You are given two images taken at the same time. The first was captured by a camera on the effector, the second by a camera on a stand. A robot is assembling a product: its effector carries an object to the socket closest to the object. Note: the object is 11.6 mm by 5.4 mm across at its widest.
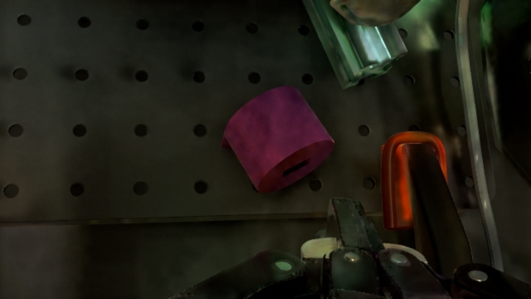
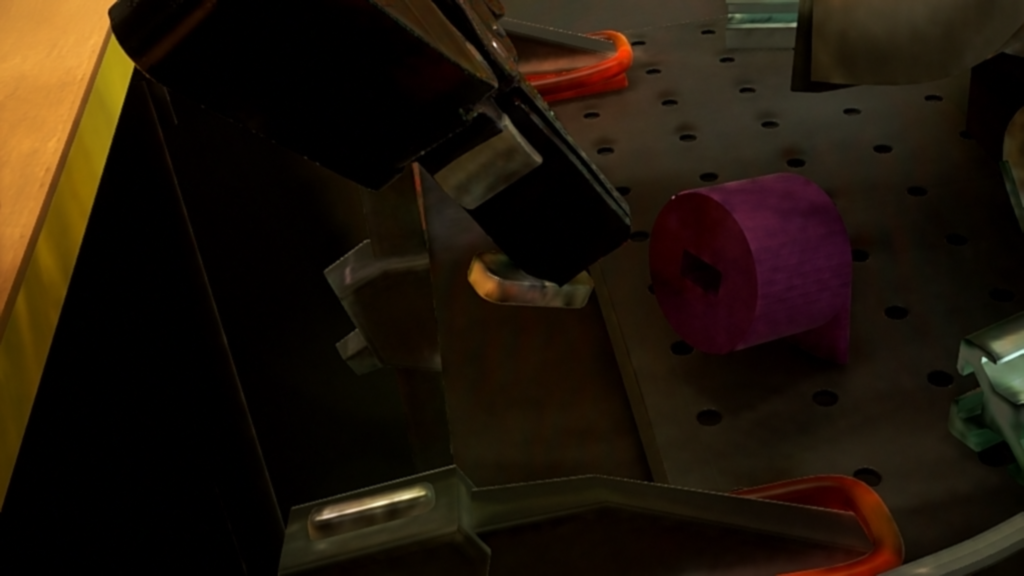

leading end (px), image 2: (583, 283)
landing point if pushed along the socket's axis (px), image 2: (685, 260)
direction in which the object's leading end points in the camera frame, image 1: [-0.44, -0.70, 0.57]
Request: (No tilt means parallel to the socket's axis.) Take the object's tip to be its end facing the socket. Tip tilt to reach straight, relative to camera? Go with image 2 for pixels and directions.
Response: 4° toward the camera.
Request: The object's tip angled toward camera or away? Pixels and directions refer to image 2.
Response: away
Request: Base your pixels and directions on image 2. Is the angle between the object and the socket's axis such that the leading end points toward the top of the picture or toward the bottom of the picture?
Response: down
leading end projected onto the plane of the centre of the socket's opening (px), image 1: (285, 172)
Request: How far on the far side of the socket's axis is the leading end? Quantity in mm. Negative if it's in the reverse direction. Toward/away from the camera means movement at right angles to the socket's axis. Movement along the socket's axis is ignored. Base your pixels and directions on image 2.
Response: 4
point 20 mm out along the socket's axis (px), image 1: (323, 210)
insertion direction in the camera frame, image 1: [-0.50, -0.79, 0.35]
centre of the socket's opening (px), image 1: (296, 167)
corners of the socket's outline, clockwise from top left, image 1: (283, 171), (311, 157), (308, 163), (281, 177)
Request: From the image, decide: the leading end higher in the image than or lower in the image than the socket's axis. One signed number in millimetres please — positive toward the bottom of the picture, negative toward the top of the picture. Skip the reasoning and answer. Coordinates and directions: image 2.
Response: -4
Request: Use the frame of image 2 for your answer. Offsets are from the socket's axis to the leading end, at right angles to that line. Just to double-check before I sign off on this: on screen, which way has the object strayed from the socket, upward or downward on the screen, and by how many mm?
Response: Upward, 4 mm
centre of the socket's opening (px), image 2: (700, 273)
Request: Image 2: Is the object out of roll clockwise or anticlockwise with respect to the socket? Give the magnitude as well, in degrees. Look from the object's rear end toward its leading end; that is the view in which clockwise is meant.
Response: clockwise, 8°
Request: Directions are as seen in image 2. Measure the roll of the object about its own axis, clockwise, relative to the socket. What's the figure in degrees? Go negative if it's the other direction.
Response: 8
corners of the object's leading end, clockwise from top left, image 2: (576, 259), (599, 286), (589, 308), (567, 280)
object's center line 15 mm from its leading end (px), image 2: (522, 279)
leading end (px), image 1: (323, 232)
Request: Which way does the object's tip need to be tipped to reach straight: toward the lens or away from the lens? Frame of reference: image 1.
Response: Toward the lens, by 14°.
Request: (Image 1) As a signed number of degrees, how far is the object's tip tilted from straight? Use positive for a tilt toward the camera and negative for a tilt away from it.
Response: -14°
